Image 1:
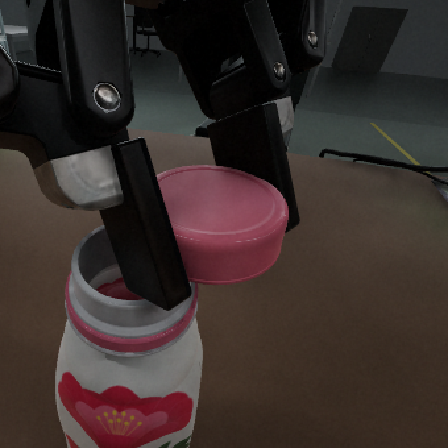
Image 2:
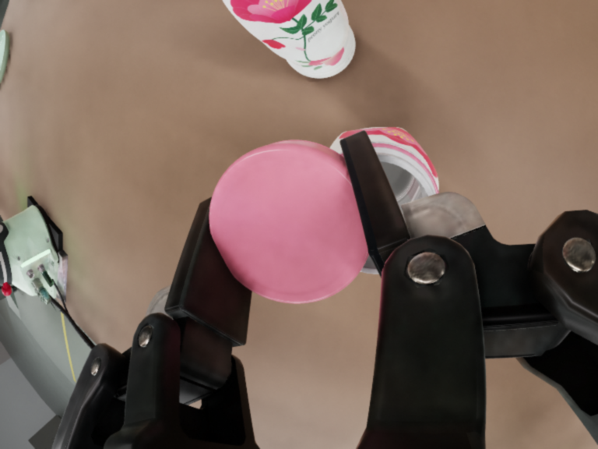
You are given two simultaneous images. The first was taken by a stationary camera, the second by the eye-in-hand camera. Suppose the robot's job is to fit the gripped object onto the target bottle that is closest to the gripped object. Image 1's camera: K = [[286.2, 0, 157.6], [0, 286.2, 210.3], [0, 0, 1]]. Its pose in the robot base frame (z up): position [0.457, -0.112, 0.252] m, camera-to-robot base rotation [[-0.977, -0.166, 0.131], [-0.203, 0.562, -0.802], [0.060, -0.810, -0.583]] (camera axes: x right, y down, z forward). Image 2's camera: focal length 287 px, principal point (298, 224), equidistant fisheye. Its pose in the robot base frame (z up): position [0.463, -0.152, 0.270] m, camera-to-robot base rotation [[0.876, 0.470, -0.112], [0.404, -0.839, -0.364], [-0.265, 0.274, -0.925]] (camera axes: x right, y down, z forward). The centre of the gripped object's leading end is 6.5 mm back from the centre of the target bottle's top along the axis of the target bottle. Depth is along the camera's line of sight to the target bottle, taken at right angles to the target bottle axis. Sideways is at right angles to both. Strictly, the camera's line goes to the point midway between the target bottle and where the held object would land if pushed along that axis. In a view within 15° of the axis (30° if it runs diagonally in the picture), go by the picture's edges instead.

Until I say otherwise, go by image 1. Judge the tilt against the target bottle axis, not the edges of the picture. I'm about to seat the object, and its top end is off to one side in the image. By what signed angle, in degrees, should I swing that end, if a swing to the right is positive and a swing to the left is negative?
4°
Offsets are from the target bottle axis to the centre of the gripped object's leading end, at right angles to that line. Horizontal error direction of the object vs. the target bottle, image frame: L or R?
R
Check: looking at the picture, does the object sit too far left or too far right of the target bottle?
Too far right
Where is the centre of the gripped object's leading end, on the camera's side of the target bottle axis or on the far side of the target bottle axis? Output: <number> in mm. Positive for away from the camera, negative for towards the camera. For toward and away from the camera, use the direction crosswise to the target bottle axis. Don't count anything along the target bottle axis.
+7
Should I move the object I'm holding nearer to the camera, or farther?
I should move it nearer.
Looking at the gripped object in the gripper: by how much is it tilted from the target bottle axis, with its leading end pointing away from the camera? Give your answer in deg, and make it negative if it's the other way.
-1
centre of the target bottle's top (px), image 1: (133, 255)
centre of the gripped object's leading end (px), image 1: (206, 231)
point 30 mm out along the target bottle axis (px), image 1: (134, 159)
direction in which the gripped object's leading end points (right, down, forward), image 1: [0.01, 0.83, 0.56]
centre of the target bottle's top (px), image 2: (376, 218)
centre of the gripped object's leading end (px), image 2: (295, 217)
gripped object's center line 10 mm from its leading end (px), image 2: (286, 229)
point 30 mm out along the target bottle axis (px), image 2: (375, 261)
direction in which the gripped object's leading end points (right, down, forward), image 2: [0.20, -0.32, 0.93]
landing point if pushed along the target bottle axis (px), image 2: (302, 211)
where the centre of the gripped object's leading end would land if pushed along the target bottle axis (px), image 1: (203, 247)
